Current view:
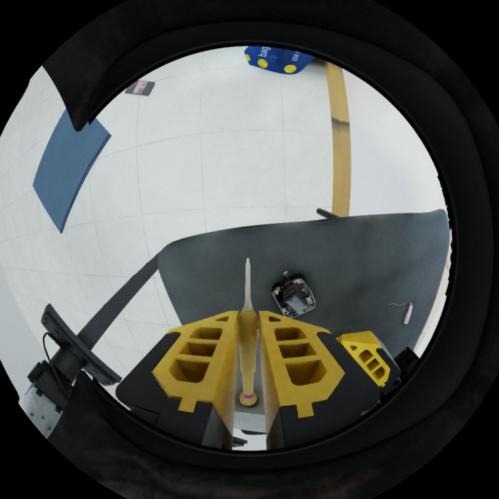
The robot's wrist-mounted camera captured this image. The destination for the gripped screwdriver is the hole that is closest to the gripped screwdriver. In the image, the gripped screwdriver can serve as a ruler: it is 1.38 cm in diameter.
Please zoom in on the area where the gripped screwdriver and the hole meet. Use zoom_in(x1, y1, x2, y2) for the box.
zoom_in(200, 350, 300, 450)
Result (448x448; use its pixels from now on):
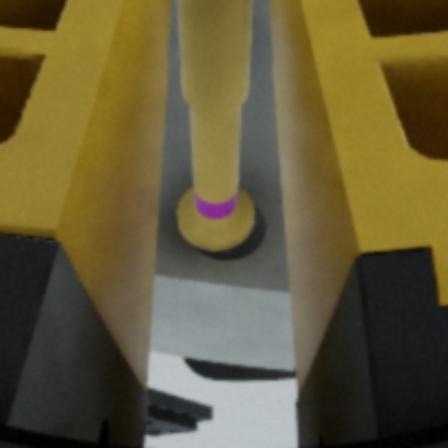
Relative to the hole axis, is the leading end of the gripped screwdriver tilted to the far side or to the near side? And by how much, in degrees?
1° to the far side
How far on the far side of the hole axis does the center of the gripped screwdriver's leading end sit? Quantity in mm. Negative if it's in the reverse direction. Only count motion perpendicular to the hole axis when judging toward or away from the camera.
0.2
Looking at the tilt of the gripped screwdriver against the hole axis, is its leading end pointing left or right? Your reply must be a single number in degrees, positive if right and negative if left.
-1
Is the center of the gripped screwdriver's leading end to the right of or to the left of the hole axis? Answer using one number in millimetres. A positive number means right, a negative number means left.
-1.9
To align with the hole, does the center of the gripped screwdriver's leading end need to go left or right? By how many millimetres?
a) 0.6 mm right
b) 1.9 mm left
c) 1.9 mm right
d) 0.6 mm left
c
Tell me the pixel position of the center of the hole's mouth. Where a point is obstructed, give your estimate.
x=226, y=227
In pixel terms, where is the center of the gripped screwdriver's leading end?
x=215, y=220
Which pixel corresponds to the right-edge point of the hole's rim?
x=266, y=226
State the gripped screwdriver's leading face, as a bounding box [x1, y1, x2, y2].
[177, 189, 254, 252]
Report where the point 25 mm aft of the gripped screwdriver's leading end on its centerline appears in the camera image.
x=215, y=162
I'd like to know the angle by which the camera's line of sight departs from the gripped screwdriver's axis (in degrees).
24
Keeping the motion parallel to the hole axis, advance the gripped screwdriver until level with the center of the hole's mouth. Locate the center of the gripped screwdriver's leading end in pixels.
x=216, y=226
